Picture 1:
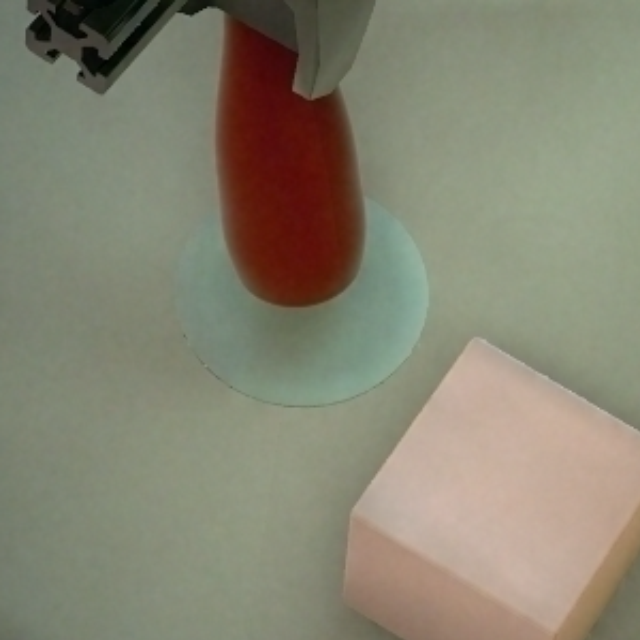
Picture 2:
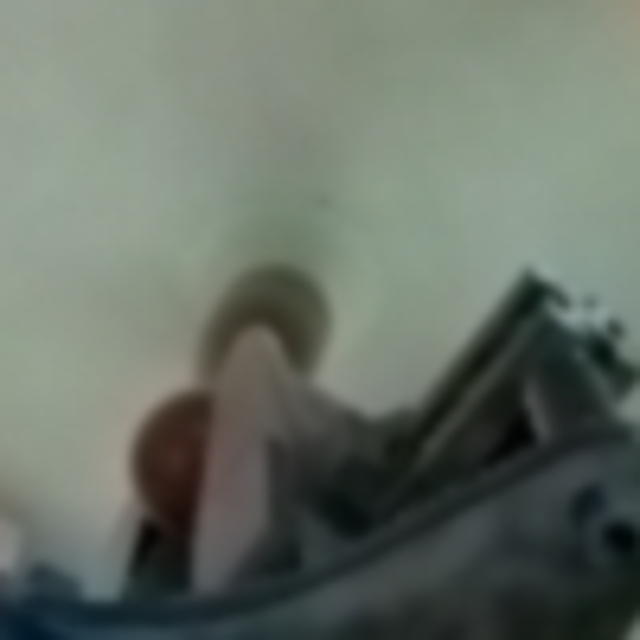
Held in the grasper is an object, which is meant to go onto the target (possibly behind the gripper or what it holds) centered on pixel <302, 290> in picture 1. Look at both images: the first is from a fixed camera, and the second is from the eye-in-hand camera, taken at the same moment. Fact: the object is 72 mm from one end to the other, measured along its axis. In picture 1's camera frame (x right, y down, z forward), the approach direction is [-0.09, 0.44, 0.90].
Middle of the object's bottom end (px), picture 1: [299, 262]
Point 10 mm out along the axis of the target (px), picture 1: [304, 256]
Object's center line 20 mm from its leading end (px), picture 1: [286, 157]
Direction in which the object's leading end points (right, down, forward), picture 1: [0.02, 0.65, 0.76]
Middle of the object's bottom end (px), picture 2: [278, 312]
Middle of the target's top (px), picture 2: [283, 287]
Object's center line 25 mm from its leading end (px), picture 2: [253, 361]
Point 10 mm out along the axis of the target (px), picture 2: [281, 319]
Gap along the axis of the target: 8.0 mm
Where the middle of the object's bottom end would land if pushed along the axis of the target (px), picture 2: [280, 286]
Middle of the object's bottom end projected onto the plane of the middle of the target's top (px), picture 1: [298, 289]
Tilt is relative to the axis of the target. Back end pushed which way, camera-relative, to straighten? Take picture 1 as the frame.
Toward the camera.
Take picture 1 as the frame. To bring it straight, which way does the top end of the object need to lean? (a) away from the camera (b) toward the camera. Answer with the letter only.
b
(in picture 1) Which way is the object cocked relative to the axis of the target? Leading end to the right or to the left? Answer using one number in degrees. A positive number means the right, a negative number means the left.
+7
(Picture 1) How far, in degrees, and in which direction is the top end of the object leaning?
7° to the left
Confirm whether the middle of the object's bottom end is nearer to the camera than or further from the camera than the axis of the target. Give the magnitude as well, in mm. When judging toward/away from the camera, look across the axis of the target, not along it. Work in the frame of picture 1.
0.1 mm further
